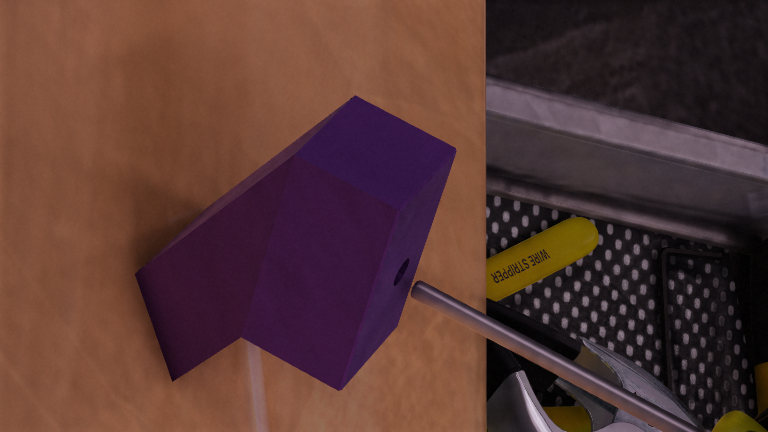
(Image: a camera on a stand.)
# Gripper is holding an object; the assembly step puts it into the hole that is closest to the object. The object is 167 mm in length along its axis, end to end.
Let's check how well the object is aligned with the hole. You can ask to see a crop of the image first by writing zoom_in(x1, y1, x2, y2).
zoom_in(350, 210, 520, 380)
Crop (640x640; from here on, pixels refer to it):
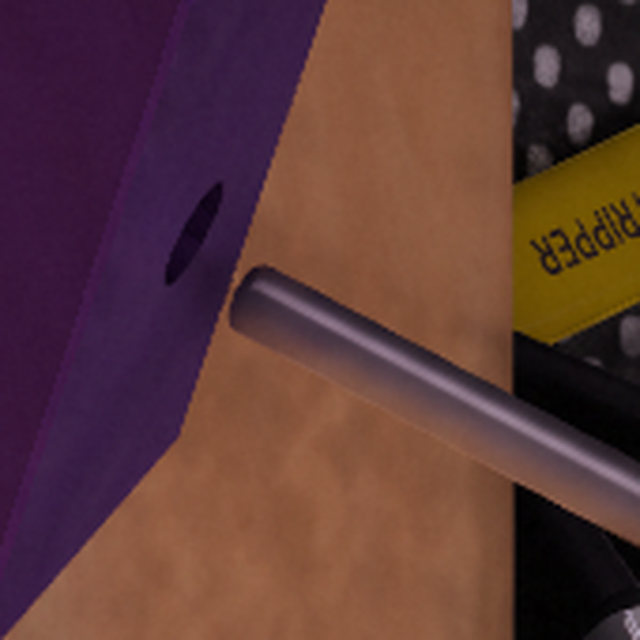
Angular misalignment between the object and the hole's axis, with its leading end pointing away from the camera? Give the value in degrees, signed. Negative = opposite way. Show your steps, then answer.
If it were straight, the object would be seen about 79° from end-on
It's seen about 77° from end-on
Its tail end leans 79 - 77 = 2° closer to the camera, so its leading end points farther from the camera
Answer: 2
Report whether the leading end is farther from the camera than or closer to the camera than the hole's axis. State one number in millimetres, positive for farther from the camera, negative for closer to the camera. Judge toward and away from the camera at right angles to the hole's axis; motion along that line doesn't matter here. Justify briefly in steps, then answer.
Leading end at (240, 292), hole at (194, 233)
Gap along the axis ≈ 3.0 mm
Pushed straight in, it lands at (198, 269)
Its miss has a component of 21.2 px farther from the camera
Scale that way ≈ 3.24 px/mm
Offset = 21.2 / 3.24 = 6.5 mm
Answer: 6.5
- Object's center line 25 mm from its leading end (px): (586, 474)
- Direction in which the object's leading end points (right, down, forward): [-0.86, -0.45, 0.24]
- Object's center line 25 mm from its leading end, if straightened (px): (586, 478)
